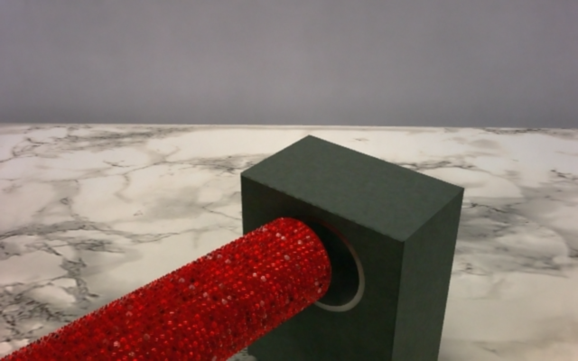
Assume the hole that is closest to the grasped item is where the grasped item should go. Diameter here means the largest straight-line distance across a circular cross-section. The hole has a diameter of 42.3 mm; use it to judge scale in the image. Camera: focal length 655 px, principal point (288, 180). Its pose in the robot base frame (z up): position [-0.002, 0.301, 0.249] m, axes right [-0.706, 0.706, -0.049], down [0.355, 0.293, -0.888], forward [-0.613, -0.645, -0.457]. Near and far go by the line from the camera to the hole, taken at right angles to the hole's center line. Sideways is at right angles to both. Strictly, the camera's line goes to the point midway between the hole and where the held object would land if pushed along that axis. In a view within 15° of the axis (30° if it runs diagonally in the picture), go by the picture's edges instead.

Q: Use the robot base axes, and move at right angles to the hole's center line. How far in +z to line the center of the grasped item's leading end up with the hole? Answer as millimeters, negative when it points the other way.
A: -3
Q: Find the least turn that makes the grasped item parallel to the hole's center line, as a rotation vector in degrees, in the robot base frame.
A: [0, 2, 6]
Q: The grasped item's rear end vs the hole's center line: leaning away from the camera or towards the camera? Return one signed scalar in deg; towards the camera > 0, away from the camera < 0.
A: -3
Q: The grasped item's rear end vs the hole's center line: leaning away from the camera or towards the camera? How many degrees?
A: away, 3°
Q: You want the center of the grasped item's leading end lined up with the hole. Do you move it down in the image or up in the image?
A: down
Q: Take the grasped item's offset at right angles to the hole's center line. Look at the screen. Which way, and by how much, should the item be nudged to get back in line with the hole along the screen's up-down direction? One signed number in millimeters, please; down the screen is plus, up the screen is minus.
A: +8 mm
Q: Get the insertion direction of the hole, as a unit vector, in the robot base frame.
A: [-0.99, -0.11, 0.00]
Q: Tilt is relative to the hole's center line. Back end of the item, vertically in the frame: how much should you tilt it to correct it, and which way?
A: 6°, down
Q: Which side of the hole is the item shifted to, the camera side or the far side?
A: The far side, 3 mm.
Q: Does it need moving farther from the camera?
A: No.
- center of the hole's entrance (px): (319, 264)
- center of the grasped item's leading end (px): (301, 256)
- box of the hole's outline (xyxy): [281, 220, 359, 306]
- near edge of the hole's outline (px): (345, 244)
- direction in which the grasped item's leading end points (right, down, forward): [0.71, -0.33, 0.62]
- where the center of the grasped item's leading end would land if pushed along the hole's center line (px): (305, 252)
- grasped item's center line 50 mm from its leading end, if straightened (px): (222, 315)
